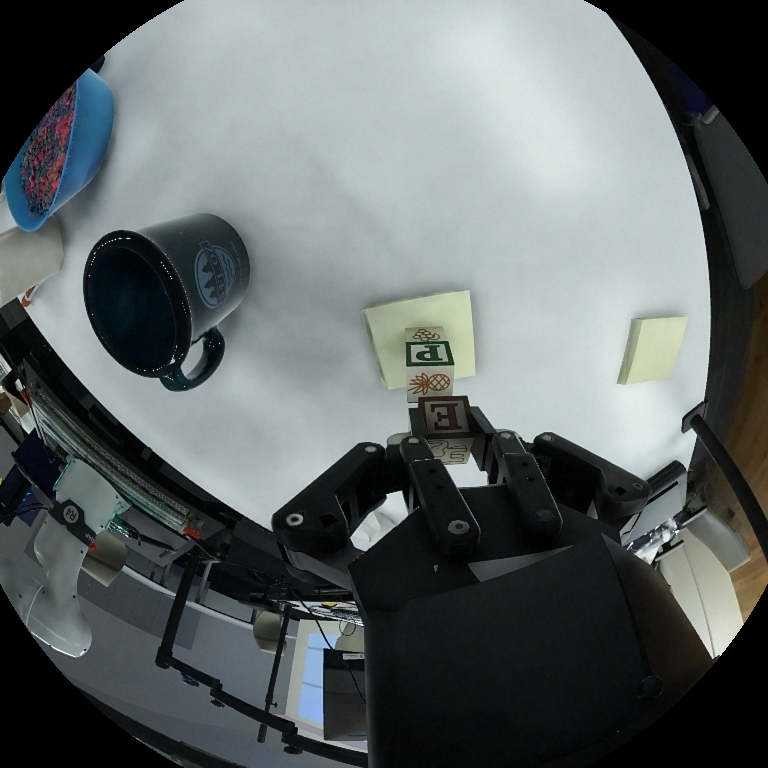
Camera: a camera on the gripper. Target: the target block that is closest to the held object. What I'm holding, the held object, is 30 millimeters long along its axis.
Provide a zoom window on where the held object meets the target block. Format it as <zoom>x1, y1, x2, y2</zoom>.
<zoom>350, 350, 500, 500</zoom>
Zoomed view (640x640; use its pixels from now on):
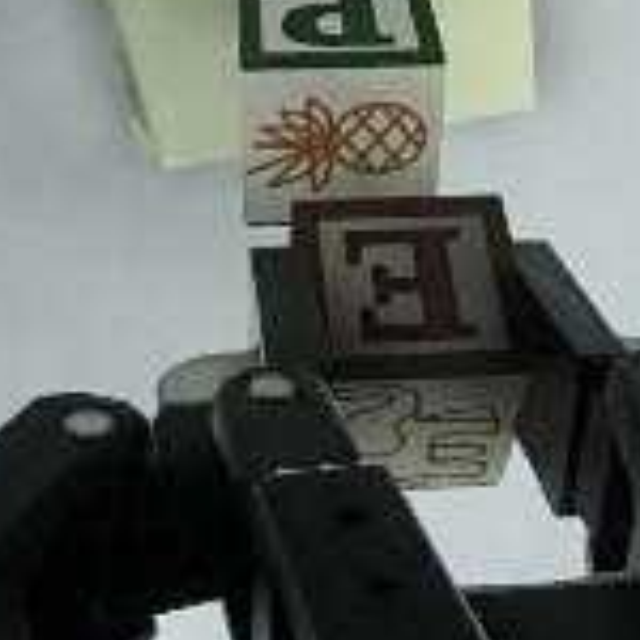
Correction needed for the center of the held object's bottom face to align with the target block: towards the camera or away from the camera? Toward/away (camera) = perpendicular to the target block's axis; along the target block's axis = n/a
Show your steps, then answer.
Leading end at (387, 263), target block at (342, 148)
Gap along the axis ≈ 12.1 mm
Pushed straight on, it lands at (379, 210)
Its miss has a component of 66.6 px away from the camera
Scale that way ≈ 5.25 px/mm
Offset = 66.6 / 5.25 = 12.7 mm
So: Towards
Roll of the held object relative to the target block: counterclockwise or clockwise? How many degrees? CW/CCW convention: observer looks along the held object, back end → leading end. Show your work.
Across its leading end, its midline runs from (286, 267) to (486, 259)
Matched to the target block, that would run from (286, 268) to (486, 258)
So it's rolled about 1° clockwise
So: 1° clockwise
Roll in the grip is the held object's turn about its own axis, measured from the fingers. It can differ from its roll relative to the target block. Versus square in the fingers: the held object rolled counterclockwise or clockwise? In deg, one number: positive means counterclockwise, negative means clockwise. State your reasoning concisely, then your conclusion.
Across its leading end, its midline runs from (286, 267) to (486, 259)
Square in the fingers, that would run from (286, 266) to (486, 260)
So it's rolled about 1° counterclockwise
So: 1
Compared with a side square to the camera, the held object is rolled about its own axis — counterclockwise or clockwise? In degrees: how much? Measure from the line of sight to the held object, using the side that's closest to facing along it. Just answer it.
11° clockwise
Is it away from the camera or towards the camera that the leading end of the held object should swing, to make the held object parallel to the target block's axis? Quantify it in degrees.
9° away
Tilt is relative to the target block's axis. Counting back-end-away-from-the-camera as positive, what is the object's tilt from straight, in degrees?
9 degrees
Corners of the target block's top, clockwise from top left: (237, 65), (449, 60), (435, 223), (243, 228)
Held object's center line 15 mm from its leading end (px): (399, 348)
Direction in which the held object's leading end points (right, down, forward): [0.01, -0.72, 0.70]
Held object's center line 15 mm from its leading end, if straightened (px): (397, 337)
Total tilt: 9°
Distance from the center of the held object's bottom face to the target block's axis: 13.4 mm
